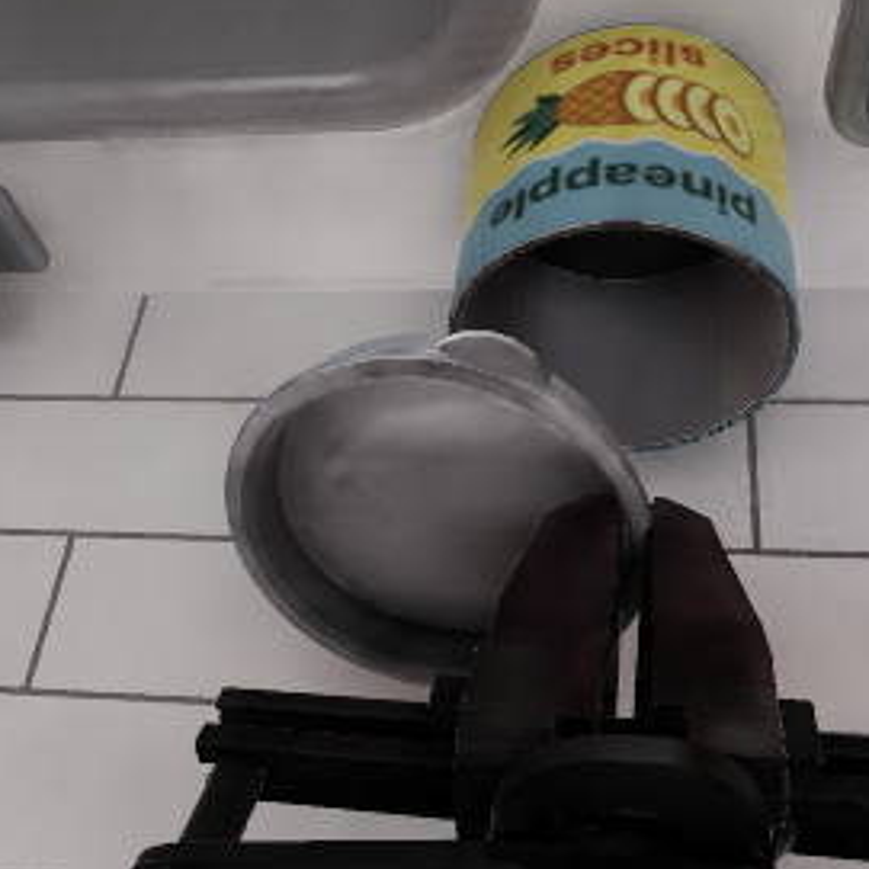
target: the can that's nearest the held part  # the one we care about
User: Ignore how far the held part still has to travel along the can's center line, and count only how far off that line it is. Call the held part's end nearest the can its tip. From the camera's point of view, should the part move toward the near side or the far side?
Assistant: Toward the far side.
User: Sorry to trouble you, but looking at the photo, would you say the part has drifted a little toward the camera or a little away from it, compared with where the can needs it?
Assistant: toward
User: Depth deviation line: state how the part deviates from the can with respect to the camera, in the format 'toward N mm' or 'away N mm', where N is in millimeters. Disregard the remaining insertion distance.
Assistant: toward 9.3 mm
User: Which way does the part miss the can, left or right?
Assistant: left
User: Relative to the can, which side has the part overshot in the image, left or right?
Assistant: Left
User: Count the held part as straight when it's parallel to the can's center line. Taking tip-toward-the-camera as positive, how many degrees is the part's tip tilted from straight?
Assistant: -18.9 degrees
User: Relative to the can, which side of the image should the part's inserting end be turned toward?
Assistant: Left
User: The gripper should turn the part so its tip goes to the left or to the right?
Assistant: So the tip goes to the left.
